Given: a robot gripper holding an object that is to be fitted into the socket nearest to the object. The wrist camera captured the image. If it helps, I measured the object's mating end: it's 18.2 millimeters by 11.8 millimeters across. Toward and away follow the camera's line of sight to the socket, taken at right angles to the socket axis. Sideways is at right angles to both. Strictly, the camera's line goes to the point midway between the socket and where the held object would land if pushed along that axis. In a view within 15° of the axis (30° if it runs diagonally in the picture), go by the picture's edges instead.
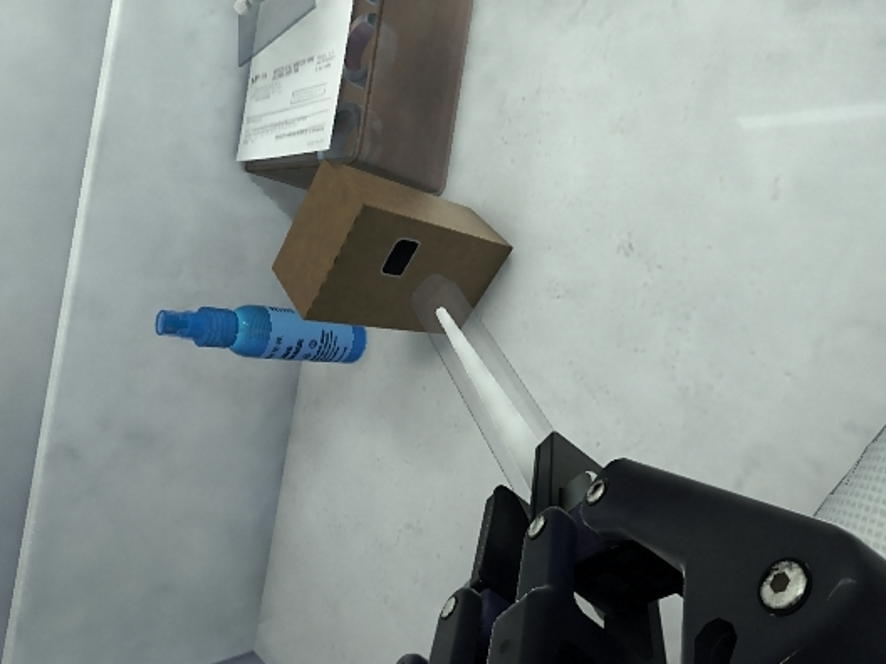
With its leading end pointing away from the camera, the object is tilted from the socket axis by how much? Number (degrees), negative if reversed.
9
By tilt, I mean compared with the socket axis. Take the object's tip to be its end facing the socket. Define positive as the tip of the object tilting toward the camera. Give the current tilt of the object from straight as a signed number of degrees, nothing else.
-9
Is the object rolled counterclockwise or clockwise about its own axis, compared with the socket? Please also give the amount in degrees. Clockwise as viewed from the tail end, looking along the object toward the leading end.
Clockwise, 10°
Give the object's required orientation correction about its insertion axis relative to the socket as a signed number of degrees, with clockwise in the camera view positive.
-10°
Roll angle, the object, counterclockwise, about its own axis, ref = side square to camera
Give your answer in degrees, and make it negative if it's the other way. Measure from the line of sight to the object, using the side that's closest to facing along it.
24
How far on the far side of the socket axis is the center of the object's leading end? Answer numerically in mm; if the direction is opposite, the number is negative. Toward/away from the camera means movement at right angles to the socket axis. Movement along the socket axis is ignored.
-9
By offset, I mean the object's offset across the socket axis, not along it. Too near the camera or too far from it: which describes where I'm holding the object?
Too near the camera.
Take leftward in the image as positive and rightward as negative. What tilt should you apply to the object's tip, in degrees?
6°
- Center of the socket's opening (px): (399, 257)
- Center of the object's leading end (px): (428, 287)
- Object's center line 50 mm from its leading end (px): (478, 368)
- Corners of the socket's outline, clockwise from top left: (399, 237), (419, 243), (400, 276), (379, 272)
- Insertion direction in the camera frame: [-0.53, -0.61, 0.59]
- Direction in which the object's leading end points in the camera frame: [-0.38, -0.59, 0.71]
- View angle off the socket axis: 46°
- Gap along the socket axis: 32 mm
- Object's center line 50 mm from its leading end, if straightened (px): (498, 368)
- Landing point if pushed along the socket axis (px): (391, 244)
